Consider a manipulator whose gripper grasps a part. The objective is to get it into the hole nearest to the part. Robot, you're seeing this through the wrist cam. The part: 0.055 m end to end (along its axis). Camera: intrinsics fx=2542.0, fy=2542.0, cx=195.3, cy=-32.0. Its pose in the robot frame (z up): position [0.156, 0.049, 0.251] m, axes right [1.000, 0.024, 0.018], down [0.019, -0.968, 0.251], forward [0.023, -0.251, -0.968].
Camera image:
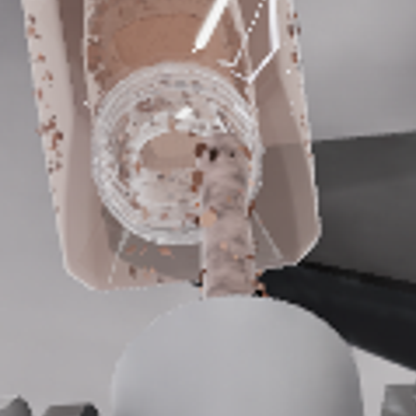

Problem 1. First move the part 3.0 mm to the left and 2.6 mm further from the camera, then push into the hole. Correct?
No. Swing the part's rear end 17° nearer to the camera, pivoting on its leading end. Then make that move, and push it straight in.

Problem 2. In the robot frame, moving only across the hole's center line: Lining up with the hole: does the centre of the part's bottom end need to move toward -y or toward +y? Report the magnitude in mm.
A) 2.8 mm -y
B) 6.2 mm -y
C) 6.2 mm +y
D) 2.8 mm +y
A

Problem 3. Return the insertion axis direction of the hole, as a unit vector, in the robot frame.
[0.00, 0.00, -1.00]

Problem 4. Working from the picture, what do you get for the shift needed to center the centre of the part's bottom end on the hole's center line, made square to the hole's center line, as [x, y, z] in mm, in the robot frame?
[-2.7, -2.8, 0.0]

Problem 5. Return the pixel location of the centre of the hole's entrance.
(178, 174)

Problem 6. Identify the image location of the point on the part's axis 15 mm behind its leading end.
(228, 290)

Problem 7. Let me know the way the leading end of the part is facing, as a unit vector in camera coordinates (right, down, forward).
[-0.03, -0.52, 0.85]

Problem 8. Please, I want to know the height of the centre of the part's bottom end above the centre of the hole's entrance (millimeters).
2.9 mm

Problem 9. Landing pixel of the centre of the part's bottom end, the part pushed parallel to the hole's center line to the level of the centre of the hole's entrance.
(219, 136)

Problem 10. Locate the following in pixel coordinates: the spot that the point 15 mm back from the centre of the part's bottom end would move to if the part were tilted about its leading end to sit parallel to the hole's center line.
(226, 228)
